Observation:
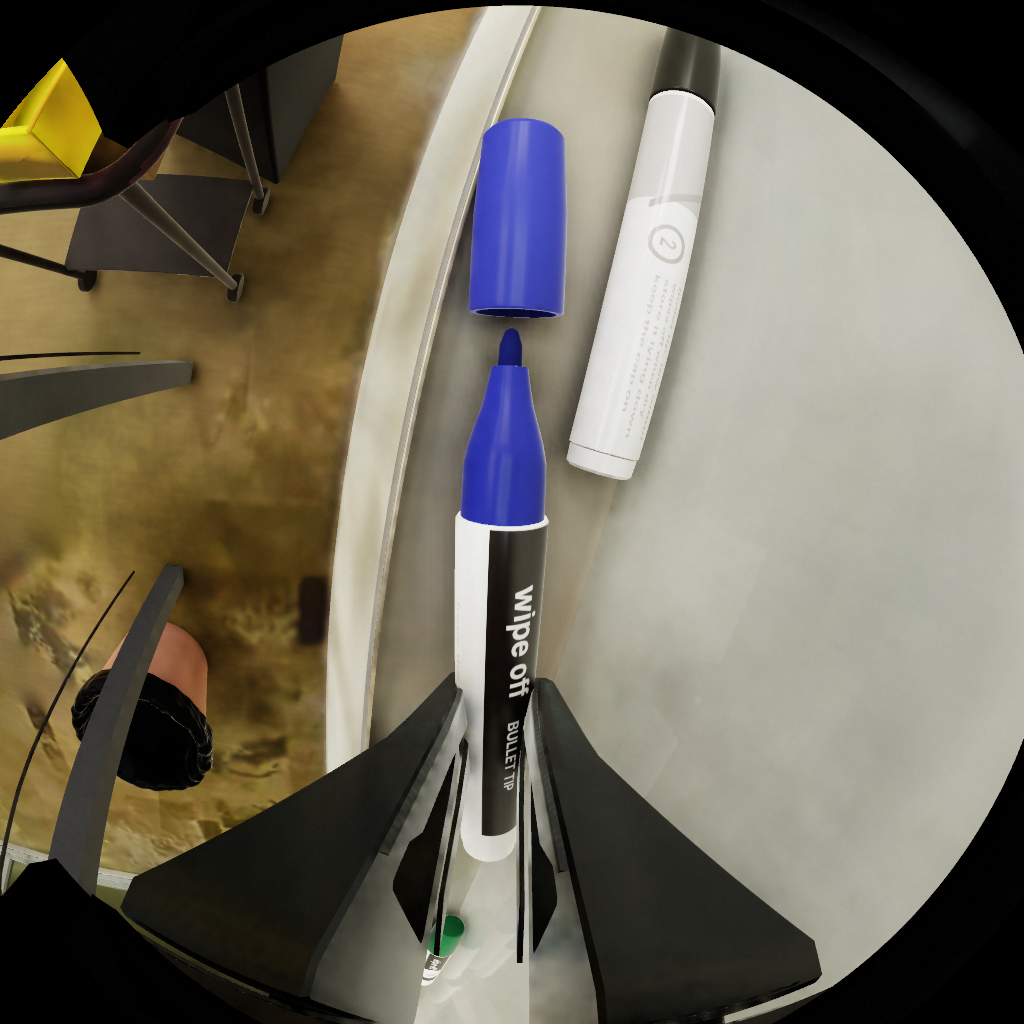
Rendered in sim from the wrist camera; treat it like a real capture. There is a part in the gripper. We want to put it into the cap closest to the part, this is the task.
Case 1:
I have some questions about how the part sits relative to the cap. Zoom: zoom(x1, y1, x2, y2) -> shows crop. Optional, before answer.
zoom(380, 250, 610, 480)
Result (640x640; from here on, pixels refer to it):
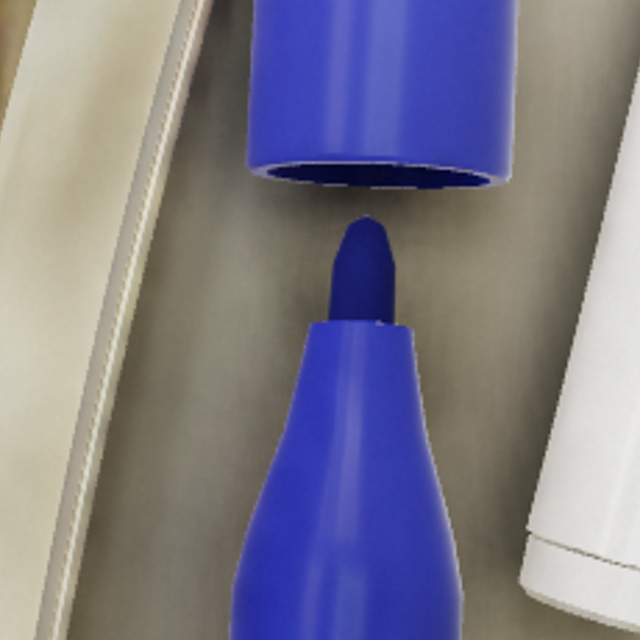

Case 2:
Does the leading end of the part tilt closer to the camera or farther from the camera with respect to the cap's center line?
Farther

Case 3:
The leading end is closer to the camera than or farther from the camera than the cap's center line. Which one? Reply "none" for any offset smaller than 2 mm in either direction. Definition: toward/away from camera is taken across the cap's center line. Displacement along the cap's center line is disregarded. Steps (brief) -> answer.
Leading end at [367, 213], cap at [378, 175]
Gap along the axis ≈ 3.1 mm
Pushed straight in, it lands at [369, 167]
Its miss has a component of 7.5 px closer to the camera
Scale that way ≈ 1.47 px/mm
Offset = 7.5 / 1.47 = 5.1 mm
Answer: Closer
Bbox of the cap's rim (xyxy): [266, 163, 490, 186]
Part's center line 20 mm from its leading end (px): [351, 519]
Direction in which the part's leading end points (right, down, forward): [0.05, -0.97, -0.23]
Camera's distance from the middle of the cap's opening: 8.6 cm
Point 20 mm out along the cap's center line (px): [366, 460]
